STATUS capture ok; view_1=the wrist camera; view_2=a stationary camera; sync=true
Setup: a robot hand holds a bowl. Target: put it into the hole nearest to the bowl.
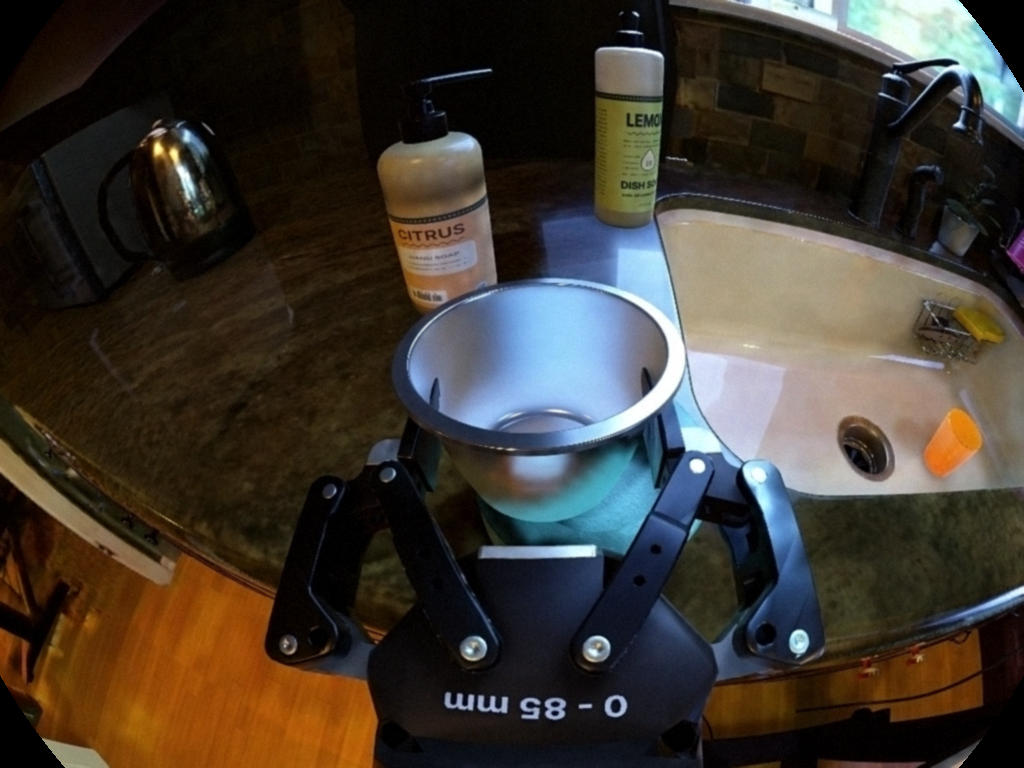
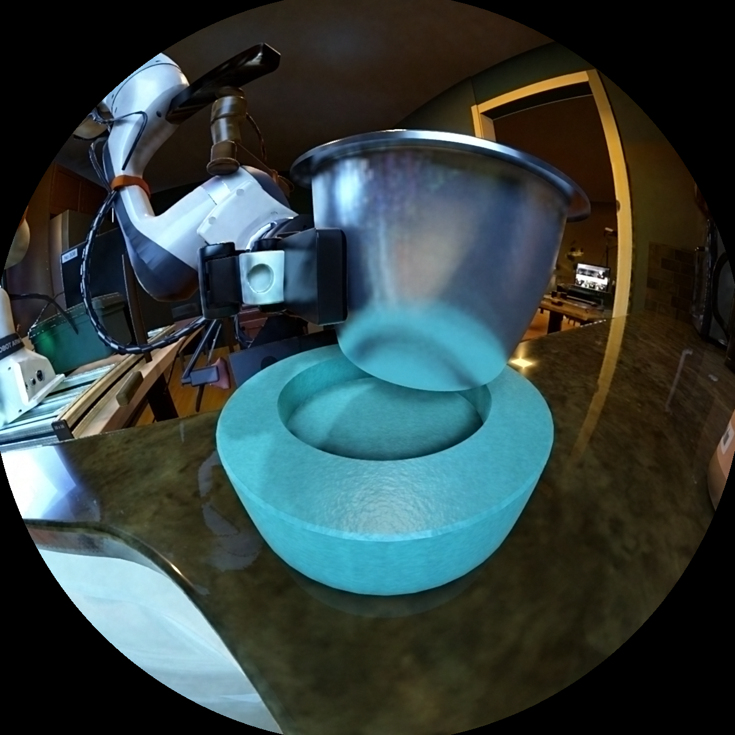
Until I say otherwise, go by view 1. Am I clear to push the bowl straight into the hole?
Not yet. Swing the bowl's top 2.4 degrees right and 8.3 degrees to the near side, pivoting on its leading end. Shift the bowl 20.4 mm right and 7.7 mm to the far side. Then guide it straight in.
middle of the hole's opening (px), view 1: (594, 457)
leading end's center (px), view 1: (544, 461)
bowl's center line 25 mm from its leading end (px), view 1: (541, 416)
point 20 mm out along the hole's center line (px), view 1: (599, 429)
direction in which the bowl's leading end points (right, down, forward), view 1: [0.10, 0.78, 0.62]
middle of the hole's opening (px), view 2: (384, 386)
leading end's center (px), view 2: (421, 348)
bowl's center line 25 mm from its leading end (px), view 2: (431, 281)
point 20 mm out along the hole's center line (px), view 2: (382, 324)
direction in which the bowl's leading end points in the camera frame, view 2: [-0.05, 0.87, 0.49]
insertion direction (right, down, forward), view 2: [0.05, 0.92, 0.39]
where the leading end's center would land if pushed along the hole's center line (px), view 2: (421, 365)
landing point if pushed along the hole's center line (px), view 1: (544, 469)
